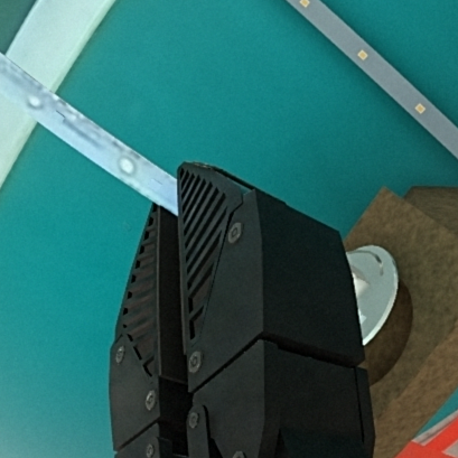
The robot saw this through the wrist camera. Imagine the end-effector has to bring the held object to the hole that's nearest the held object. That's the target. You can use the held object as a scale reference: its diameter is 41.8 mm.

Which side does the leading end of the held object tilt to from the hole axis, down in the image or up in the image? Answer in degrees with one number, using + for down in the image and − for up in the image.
3

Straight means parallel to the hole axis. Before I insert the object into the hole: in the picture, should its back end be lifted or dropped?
Dropped

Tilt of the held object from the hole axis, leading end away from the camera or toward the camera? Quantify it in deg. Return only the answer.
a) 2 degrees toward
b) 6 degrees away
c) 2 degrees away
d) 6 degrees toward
d
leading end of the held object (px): (353, 301)
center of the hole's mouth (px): (359, 329)
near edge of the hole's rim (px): (404, 349)
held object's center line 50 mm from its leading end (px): (233, 231)
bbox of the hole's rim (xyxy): [312, 269, 412, 392]
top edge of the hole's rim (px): (387, 270)

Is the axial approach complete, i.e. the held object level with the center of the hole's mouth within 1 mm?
no
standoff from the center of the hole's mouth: 8 mm
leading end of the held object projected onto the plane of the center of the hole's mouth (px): (369, 309)
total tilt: 6 degrees
